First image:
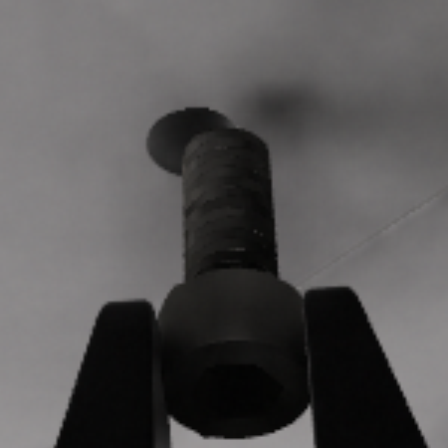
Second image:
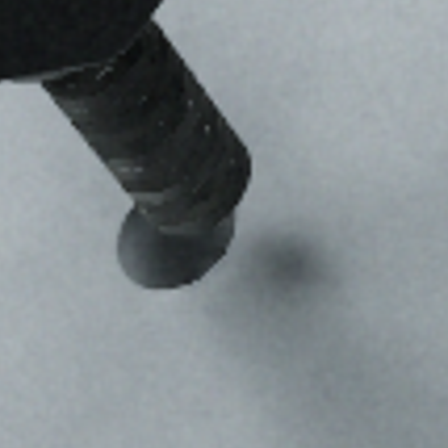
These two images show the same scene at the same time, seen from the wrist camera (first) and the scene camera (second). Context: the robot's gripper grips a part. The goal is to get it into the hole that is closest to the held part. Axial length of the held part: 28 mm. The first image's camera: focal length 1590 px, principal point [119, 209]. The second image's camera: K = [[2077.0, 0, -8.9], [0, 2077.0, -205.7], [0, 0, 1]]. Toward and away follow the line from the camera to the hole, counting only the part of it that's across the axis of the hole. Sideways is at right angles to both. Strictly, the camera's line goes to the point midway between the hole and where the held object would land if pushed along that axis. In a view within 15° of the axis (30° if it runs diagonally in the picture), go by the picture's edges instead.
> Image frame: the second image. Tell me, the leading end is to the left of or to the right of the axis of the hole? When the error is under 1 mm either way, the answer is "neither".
right

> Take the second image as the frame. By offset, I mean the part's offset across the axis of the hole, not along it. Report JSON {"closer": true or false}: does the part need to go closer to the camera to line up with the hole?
{"closer": false}
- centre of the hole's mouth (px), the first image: [194, 143]
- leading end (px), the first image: [225, 156]
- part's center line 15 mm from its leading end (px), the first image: [231, 272]
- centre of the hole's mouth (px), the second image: [175, 231]
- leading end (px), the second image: [198, 185]
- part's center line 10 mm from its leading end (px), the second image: [132, 98]
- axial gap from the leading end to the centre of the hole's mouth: 5.5 mm
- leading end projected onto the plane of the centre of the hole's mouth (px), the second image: [233, 229]
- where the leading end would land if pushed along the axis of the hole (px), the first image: [223, 116]
